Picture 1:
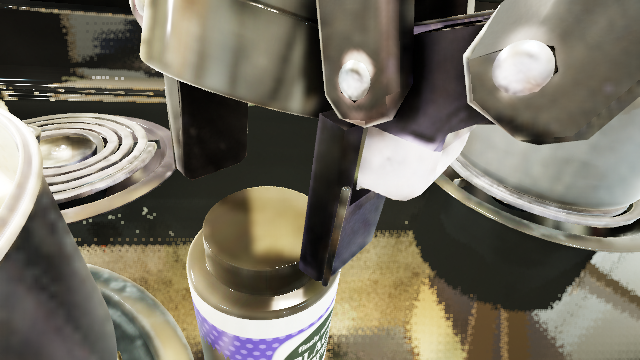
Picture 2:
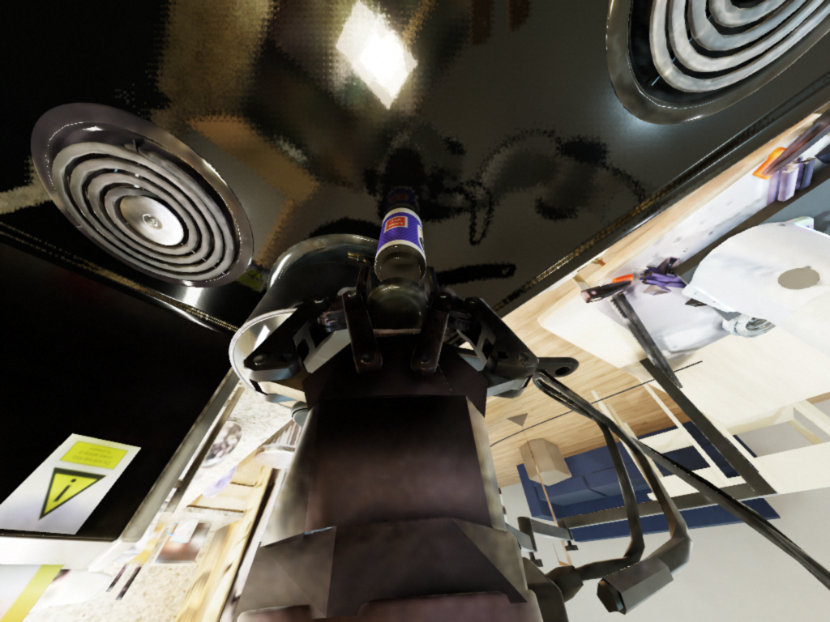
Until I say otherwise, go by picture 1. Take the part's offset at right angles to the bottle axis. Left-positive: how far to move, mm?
-2.0 mm
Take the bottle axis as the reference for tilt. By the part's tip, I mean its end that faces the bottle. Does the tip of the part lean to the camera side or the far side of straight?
It leans to the camera side, by 11°.
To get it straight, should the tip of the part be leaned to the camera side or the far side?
Lean it 11° to the far side.
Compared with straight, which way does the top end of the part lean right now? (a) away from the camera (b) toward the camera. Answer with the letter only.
a
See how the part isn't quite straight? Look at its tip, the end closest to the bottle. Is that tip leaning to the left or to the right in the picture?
Left
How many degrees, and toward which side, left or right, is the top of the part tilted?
13 degrees, right
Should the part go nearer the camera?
No
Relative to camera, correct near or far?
Far
